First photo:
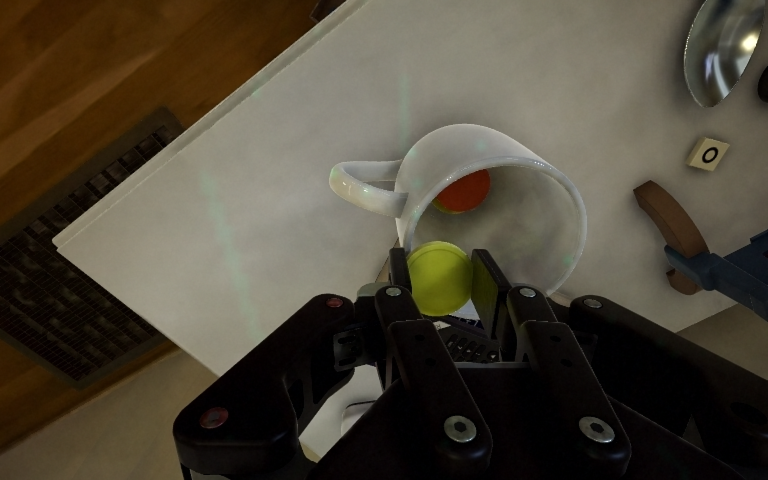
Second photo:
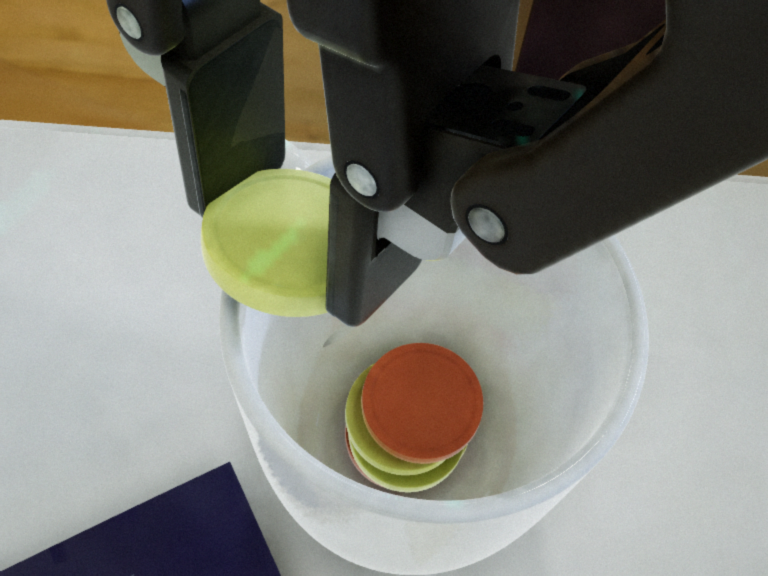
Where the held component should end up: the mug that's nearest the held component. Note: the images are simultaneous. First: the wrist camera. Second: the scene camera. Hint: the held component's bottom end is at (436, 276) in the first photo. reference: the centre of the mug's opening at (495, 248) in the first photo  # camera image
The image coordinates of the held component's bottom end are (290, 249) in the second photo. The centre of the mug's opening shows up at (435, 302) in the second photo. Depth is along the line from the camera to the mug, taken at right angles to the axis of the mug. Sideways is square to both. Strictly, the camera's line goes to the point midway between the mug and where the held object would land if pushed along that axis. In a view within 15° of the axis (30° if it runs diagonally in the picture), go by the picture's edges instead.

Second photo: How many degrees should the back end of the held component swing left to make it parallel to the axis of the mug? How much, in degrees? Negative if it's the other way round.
7
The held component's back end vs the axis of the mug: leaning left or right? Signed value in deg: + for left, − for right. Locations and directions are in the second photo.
-7
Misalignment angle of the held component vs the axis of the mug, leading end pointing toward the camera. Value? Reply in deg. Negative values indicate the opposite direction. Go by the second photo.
12
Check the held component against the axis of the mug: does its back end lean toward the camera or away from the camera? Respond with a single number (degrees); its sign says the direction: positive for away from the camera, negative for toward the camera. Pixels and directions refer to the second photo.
12
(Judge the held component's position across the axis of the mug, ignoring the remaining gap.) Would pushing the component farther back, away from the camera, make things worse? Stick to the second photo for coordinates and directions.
Yes
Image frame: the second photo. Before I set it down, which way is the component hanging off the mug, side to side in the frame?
Left
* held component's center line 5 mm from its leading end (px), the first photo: (437, 280)
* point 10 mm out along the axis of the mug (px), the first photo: (502, 259)
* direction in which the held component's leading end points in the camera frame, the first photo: [-0.04, -0.23, 0.97]
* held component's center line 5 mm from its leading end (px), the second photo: (292, 231)
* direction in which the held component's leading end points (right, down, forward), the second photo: [-0.18, 0.63, 0.75]
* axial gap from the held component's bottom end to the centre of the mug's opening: 5.5 mm
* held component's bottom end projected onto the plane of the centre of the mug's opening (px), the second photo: (292, 263)
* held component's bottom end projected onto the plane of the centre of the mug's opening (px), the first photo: (433, 270)
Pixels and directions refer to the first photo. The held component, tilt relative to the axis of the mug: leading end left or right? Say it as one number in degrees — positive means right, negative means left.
-5
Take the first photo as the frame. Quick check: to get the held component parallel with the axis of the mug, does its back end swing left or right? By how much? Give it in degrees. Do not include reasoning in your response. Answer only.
left, 5 degrees
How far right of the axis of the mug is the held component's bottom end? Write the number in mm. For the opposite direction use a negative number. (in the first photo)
-28.8
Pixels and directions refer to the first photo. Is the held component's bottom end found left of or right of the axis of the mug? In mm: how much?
left, 28.8 mm
